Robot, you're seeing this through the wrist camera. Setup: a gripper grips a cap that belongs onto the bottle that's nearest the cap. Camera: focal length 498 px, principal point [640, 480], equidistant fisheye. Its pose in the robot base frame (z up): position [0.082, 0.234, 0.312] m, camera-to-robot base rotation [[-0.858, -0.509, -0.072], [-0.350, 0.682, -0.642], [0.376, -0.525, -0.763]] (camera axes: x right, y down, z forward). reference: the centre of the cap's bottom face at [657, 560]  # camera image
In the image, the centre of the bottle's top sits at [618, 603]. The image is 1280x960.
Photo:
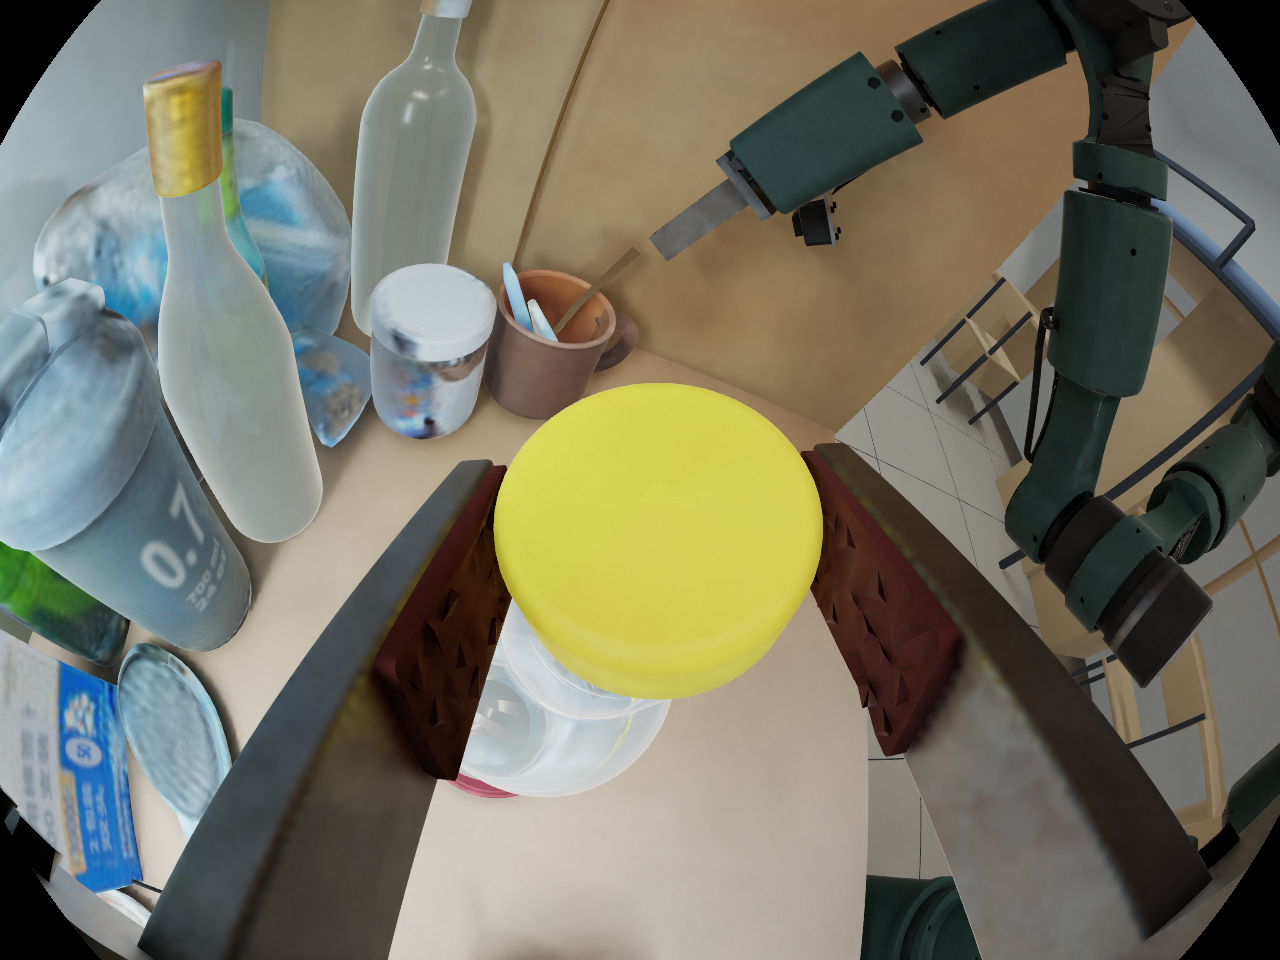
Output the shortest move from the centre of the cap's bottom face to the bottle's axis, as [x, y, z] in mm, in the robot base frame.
[-0.5, 0.5, 0.0]
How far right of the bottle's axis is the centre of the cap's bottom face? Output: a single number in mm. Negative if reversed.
-0.3
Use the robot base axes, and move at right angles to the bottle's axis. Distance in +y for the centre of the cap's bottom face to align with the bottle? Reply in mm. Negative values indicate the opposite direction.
0.5
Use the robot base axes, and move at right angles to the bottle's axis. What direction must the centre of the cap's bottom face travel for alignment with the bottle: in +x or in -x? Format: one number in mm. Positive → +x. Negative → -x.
-0.5
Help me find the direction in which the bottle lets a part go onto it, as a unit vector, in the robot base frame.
[0.00, 0.00, -1.00]
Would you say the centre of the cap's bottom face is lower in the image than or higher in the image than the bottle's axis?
Higher
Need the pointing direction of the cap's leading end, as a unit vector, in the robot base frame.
[-0.37, -0.16, -0.92]
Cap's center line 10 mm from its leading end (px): [658, 526]
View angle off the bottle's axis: 28°
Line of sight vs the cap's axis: 25°
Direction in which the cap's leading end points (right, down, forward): [0.03, 0.56, 0.83]
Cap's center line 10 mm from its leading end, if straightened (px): [689, 528]
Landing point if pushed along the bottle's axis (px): [616, 599]
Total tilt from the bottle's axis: 24°
